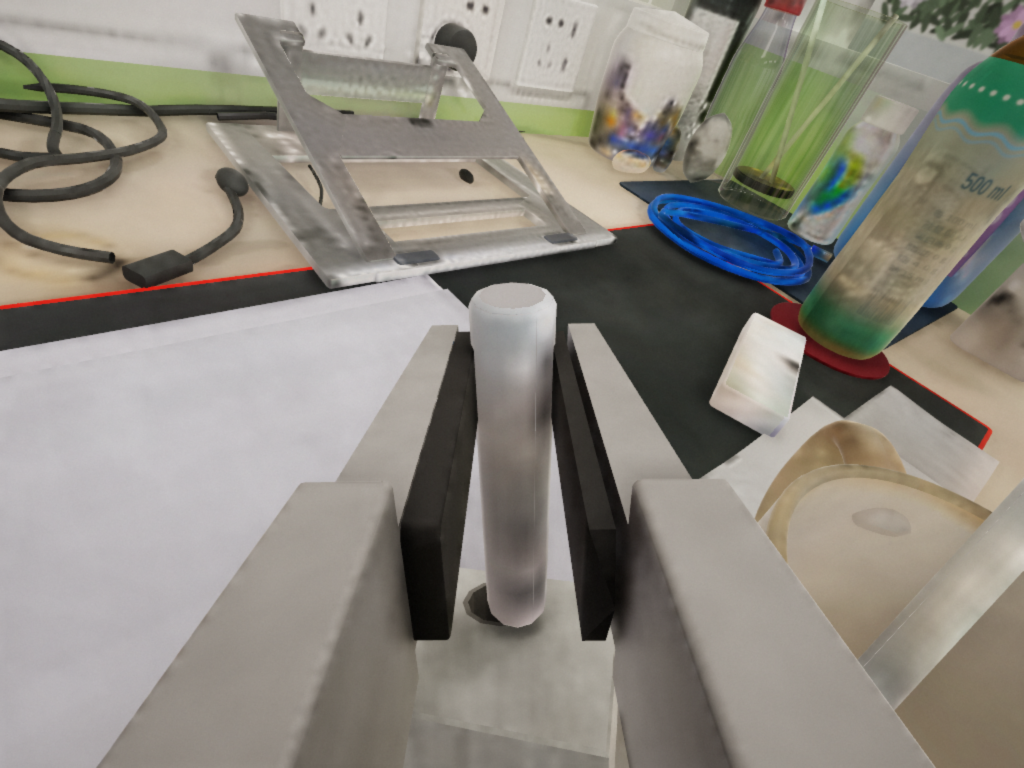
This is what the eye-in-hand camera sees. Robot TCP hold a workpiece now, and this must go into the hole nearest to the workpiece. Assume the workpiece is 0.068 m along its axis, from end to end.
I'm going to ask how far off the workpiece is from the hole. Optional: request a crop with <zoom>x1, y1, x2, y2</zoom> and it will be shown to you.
<zoom>300, 358, 710, 768</zoom>
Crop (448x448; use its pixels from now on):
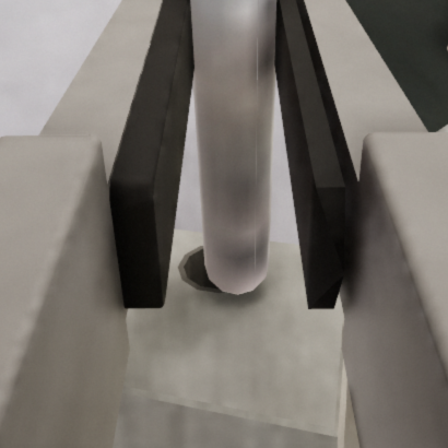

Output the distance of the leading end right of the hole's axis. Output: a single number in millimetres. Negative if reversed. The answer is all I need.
3.3
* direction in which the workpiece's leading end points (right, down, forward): [0.01, 0.84, 0.54]
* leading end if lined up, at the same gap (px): (219, 243)
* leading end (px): (236, 268)

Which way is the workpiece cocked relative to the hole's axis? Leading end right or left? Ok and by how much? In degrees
right, 1°

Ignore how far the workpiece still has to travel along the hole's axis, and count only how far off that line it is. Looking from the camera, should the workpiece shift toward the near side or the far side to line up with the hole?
Far side

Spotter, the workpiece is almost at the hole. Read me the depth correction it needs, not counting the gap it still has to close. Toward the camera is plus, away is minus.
-8.4 mm
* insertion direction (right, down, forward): [0.01, 0.98, 0.18]
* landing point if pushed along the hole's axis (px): (237, 292)

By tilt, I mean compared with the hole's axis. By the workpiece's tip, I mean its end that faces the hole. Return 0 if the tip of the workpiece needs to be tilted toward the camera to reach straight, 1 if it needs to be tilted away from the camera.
0
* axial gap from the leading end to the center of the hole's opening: 5.0 mm
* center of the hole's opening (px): (219, 266)
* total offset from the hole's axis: 9.0 mm
